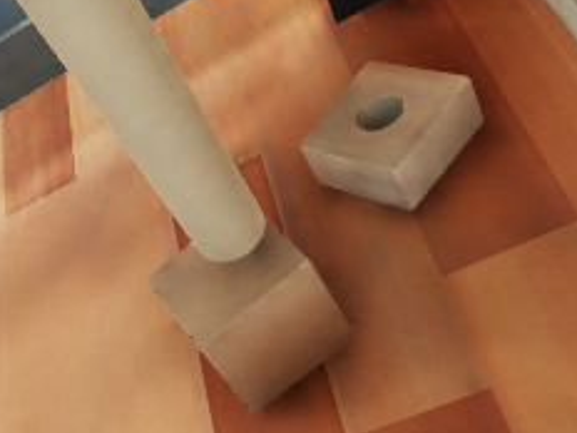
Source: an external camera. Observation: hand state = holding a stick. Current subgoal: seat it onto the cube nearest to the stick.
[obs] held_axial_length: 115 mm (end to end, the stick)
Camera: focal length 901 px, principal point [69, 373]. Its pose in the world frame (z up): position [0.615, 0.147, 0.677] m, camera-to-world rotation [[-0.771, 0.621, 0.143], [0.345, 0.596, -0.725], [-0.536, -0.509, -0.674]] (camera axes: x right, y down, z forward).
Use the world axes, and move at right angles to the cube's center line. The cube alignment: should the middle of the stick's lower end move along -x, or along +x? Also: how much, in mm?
+x, 6 mm
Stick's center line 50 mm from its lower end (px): [134, 75]

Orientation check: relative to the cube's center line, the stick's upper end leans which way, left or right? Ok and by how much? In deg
Right, 1°
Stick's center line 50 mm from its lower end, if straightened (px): [112, 56]
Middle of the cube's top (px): [222, 269]
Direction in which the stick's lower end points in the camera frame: [0.47, 0.40, 0.79]
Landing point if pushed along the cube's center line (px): [245, 253]

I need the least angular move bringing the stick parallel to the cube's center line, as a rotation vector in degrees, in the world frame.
[10, 0, 0]
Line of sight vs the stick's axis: 38°

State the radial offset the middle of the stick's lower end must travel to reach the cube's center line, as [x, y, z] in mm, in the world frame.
[6.0, -0.5, 0.0]

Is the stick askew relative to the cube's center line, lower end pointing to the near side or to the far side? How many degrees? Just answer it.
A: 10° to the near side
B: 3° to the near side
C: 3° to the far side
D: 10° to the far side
D

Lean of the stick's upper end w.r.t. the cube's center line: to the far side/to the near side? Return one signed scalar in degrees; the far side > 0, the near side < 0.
-10
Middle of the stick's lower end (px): [230, 231]
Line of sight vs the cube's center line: 46°

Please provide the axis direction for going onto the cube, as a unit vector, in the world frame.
[0.00, 0.00, -1.00]
